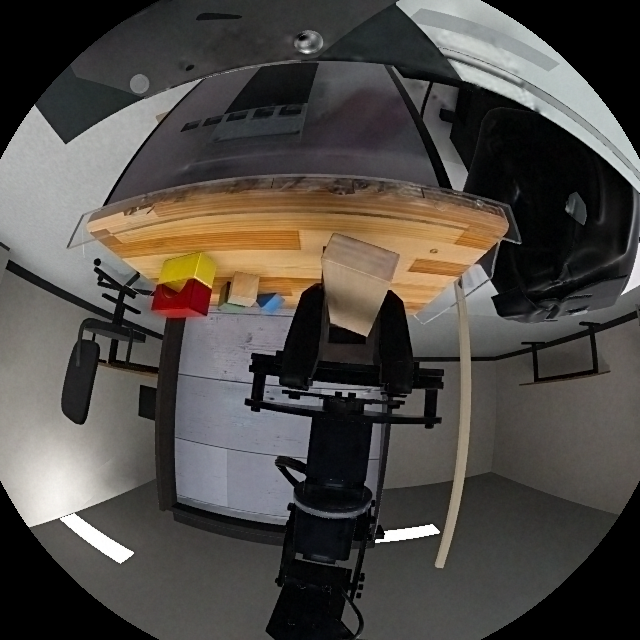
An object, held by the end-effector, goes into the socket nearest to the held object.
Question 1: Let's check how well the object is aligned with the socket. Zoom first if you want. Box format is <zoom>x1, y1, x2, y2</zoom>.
<zoom>270, 220, 420, 370</zoom>
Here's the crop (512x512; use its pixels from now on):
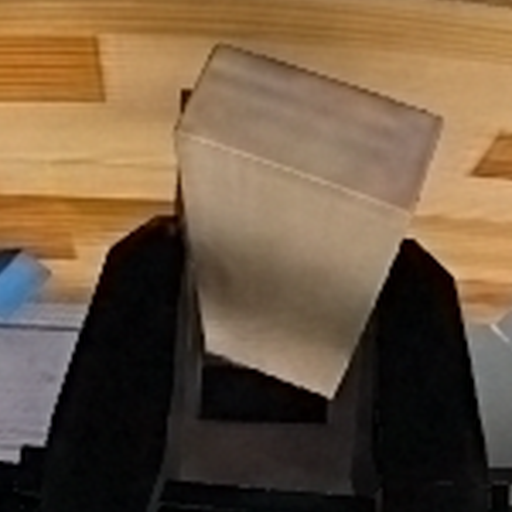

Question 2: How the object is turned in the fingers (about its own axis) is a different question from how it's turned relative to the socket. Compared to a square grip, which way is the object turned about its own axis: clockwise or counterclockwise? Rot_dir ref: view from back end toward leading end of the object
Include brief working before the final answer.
Across its leading end, its midline runs from [218, 320] to [343, 369]
Square in the fingers, that would run from [213, 339] to [348, 350]
So it's rolled about 17° clockwise
Final answer: Clockwise

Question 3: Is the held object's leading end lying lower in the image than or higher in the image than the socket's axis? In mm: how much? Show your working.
Leading end at [280, 344], socket at [264, 386]
Gap along the axis ≈ 10.5 mm
Pushed straight in, it lands at [279, 357]
Its miss has a component of 29.1 px up in the image
Scale that way ≈ 4.33 px/mm
Offset = 29.1 / 4.33 = 6.7 mm
Final answer: 6.7 mm higher

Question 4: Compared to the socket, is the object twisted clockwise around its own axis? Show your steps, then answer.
Across its leading end, its midline runs from [218, 320] to [343, 369]
Matched to the socket, that would run from [212, 343] to [348, 346]
So it's rolled about 21° clockwise
Final answer: Yes

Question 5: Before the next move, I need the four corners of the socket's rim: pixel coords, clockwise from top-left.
[197, 350], [332, 353], [332, 424], [194, 420]

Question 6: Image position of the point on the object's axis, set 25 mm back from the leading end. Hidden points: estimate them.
[285, 309]

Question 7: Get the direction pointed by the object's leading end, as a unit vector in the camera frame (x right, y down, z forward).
[0.09, 0.27, 0.96]

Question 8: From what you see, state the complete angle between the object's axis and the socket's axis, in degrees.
0
